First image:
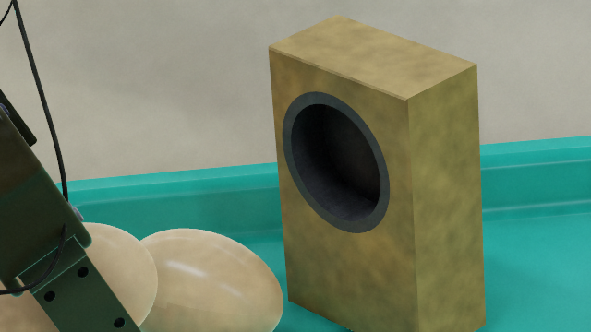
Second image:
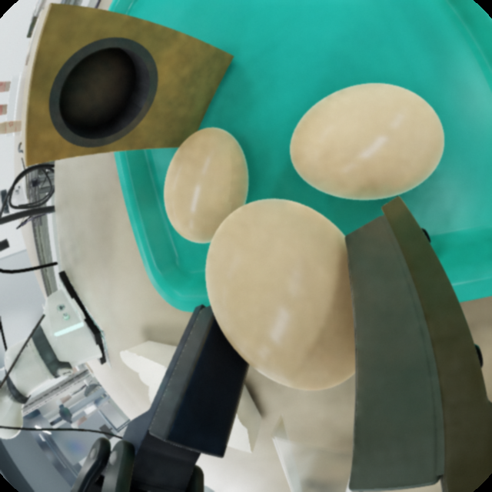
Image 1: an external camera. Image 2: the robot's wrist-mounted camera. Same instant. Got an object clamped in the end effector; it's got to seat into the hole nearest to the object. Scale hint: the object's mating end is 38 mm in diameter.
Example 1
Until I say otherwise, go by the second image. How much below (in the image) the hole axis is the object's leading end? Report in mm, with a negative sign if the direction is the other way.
8.8
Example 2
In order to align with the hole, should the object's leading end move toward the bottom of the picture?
no
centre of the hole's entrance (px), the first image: (334, 162)
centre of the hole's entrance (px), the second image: (106, 94)
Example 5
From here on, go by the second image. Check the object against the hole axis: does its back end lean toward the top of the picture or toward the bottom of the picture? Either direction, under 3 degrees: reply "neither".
down
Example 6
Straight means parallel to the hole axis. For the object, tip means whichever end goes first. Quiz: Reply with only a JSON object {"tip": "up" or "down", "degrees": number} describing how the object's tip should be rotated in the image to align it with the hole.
{"tip": "down", "degrees": 18}
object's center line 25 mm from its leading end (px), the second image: (286, 287)
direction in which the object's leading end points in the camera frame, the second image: [-0.53, -0.84, -0.04]
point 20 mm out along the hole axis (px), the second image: (124, 108)
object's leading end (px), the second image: (237, 209)
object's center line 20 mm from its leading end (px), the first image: (94, 284)
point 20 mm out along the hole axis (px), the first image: (291, 185)
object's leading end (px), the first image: (153, 265)
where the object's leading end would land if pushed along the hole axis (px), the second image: (118, 106)
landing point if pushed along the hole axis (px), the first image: (324, 176)
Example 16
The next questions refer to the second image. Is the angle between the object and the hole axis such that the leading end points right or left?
right
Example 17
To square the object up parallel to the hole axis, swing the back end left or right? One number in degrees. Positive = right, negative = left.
10
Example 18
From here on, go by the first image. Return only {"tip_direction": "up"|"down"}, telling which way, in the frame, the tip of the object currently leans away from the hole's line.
{"tip_direction": "down"}
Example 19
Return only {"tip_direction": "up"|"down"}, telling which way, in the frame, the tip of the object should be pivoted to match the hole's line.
{"tip_direction": "up"}
